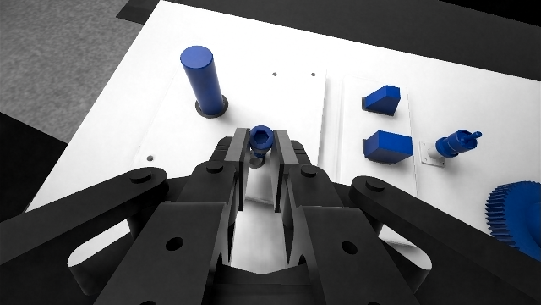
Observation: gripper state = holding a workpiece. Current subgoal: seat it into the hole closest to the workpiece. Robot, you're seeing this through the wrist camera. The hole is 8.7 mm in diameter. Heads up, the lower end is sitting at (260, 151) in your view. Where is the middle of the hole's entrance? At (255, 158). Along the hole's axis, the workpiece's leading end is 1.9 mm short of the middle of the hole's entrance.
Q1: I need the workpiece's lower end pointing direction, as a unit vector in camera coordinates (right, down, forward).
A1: [-0.07, 0.25, 0.97]
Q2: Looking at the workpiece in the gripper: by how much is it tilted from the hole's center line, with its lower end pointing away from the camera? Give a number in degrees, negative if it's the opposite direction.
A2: 7
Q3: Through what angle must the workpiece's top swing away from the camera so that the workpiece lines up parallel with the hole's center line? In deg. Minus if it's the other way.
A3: 7
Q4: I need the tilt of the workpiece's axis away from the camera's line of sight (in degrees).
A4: 15°
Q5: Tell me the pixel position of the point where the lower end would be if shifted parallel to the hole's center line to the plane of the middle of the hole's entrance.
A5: (259, 152)
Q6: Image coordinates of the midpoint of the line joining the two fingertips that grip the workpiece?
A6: (260, 152)
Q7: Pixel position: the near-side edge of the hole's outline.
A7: (254, 165)
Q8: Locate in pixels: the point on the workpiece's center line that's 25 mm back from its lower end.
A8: (261, 139)
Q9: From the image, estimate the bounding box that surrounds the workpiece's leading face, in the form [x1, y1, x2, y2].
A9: [253, 145, 266, 158]
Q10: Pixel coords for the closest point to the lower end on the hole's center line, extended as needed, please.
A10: (255, 157)
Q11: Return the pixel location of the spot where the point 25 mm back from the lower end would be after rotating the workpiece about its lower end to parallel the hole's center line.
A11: (261, 133)
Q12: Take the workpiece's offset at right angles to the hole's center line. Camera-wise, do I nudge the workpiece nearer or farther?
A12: nearer
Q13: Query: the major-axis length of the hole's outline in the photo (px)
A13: 14 px
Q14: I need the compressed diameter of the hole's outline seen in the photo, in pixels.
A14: 13 px
